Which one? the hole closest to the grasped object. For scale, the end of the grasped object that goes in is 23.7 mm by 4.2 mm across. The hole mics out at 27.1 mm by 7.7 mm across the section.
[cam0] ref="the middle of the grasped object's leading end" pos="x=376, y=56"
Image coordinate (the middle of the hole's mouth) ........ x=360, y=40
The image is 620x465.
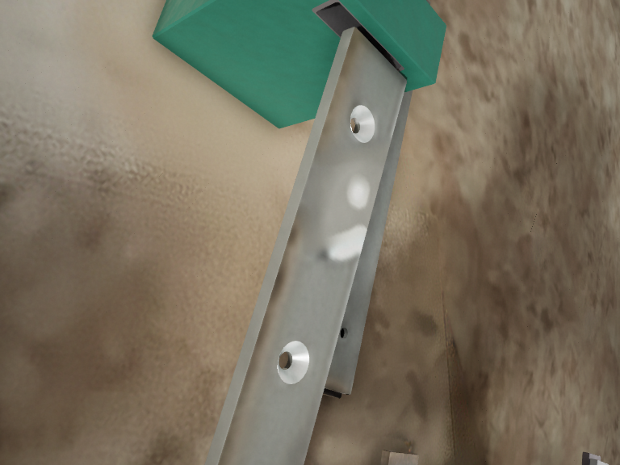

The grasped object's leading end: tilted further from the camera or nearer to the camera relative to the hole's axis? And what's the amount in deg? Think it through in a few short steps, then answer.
If it were straight, the grasped object would be seen about 53° from end-on
It's seen about 55° from end-on
Its back end leans 55 - 53 = 2° further from the camera, so its leading end points nearer to the camera
Final answer: 2° nearer
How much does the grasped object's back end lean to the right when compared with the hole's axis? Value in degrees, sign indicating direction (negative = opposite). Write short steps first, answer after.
Leading end at x=376, y=56
50 mm back along its center line: x=325, y=231
If it were straight, that would be at x=334, y=232
The difference has a component of 9.5 px to the left
At about 4.28 px/mm, that's 9.5 / 4.28 = 2.2 mm
Its back end leans asin(2.2 / 50) = 3° that way, so its leading end points to the right
Final answer: -3
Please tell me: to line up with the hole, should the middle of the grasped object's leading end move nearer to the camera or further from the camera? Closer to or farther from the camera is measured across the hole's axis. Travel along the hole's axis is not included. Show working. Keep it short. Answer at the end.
Leading end at x=376, y=56, hole at x=360, y=40
Gap along the axis ≈ 1.7 mm
Pushed straight in, it lands at x=377, y=50
Its miss has a component of 5.6 px further from the camera
Scale that way ≈ 2.5 px/mm
Offset = 5.6 / 2.5 = 2.2 mm
Final answer: nearer
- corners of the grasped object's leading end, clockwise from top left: x=342, y=29, x=355, y=25, x=408, y=80, x=395, y=83
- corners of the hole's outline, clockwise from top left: x=315, y=12, x=338, y=1, x=402, y=67, x=379, y=74
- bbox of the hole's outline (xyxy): [315, 1, 402, 74]
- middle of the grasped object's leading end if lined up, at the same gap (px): x=358, y=46
